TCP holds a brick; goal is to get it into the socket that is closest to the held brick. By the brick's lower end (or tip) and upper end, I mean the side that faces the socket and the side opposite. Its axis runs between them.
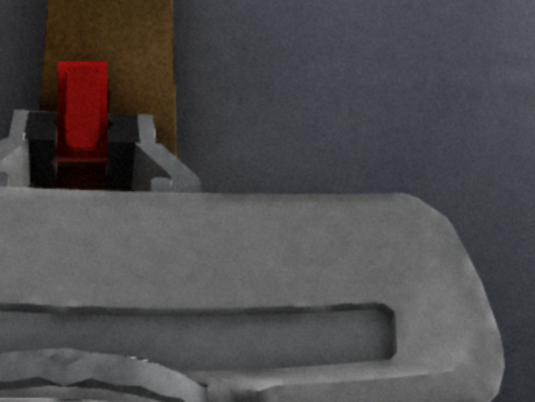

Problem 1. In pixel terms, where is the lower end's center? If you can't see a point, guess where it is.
x=82, y=114
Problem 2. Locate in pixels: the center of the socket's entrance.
x=83, y=121
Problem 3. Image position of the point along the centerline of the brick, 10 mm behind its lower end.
x=82, y=109
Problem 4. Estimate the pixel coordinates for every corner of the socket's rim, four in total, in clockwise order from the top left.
x=60, y=78, x=110, y=79, x=108, y=168, x=55, y=166
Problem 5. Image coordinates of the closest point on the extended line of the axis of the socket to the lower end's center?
x=83, y=113
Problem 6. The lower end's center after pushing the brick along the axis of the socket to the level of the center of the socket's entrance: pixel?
x=83, y=123
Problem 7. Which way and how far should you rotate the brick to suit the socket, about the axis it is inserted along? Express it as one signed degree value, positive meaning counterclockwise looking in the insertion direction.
-2°
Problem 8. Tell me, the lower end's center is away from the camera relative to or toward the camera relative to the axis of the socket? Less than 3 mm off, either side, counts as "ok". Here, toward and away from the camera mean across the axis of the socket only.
ok
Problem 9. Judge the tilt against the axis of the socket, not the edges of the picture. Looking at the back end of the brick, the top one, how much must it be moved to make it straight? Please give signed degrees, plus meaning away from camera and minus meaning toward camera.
+13°
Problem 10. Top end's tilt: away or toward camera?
toward
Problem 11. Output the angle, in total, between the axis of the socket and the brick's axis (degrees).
13°
